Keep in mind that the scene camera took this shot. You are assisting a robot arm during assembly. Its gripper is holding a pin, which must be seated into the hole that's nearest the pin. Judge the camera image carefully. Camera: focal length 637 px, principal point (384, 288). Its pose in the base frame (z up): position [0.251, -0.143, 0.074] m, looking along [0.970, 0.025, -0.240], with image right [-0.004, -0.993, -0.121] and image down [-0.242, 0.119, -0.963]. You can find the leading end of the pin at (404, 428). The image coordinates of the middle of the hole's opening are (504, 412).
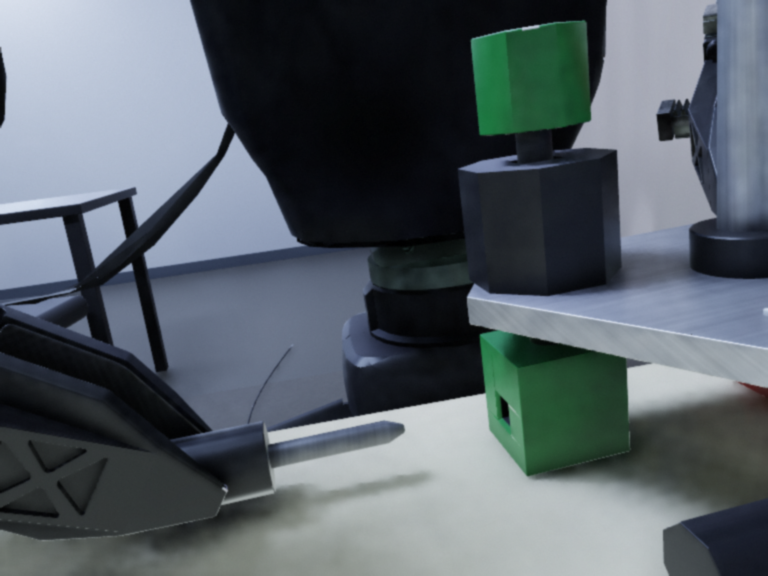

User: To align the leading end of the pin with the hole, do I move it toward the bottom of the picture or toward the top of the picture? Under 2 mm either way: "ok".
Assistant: ok

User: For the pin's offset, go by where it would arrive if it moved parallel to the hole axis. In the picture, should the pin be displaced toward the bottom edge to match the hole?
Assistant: Yes

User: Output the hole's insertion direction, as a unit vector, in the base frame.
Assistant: [0.19, -0.98, 0.02]

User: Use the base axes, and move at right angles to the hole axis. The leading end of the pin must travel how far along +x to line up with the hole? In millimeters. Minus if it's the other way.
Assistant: -1

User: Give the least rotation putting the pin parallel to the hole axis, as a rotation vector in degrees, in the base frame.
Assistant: [0, 0, 0]
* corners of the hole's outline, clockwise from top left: (497, 393), (507, 404), (510, 431), (500, 419)
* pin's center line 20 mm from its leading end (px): (313, 447)
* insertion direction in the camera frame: [0.97, -0.18, 0.15]
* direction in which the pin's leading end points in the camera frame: [0.97, -0.17, 0.14]
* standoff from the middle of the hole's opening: 22 mm
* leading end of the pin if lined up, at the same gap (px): (406, 434)
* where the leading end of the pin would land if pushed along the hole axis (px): (501, 406)
